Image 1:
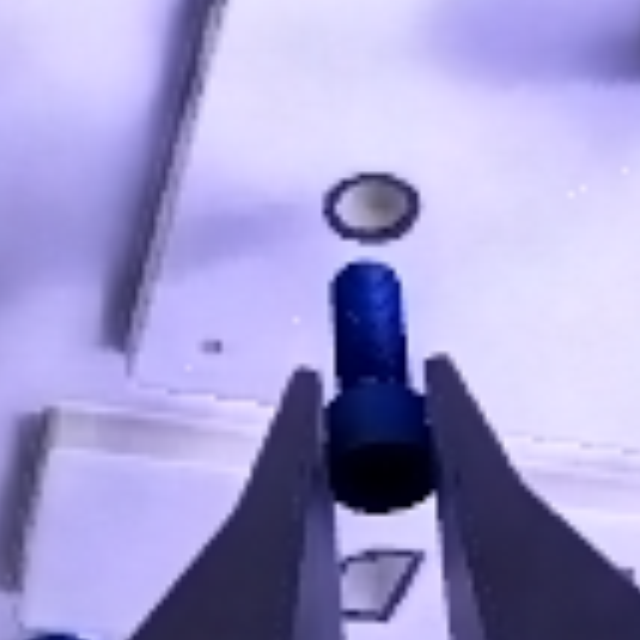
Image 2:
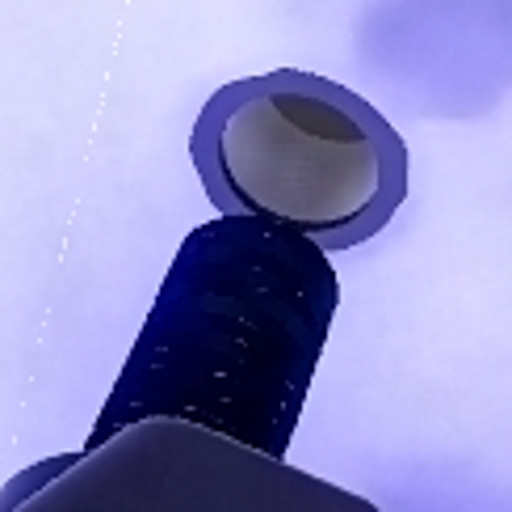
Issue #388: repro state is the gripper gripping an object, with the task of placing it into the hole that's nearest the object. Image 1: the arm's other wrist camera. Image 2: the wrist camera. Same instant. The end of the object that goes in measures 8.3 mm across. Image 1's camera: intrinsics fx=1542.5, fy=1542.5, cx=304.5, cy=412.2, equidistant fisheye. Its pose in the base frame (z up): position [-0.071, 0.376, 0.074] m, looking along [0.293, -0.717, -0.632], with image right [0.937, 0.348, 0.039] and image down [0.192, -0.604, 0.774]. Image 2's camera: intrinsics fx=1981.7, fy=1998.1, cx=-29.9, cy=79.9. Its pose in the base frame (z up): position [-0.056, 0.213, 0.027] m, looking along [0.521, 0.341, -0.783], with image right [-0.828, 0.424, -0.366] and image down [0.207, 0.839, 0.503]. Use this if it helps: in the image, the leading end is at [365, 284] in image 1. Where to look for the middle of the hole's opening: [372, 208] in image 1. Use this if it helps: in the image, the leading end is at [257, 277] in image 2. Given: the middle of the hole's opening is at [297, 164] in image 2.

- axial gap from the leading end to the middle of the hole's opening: 12.3 mm
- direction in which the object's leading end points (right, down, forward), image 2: [0.37, -0.52, 0.77]
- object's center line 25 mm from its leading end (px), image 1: [382, 454]
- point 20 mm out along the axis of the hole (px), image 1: [384, 331]
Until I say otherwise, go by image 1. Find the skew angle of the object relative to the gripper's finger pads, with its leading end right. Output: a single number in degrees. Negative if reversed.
-1
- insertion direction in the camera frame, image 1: [-0.04, -0.77, 0.63]
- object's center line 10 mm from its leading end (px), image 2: [201, 409]
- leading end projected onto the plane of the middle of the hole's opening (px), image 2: [314, 144]
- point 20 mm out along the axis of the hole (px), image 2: [195, 395]
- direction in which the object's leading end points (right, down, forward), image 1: [-0.05, -0.77, 0.64]
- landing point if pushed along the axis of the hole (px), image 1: [358, 211]
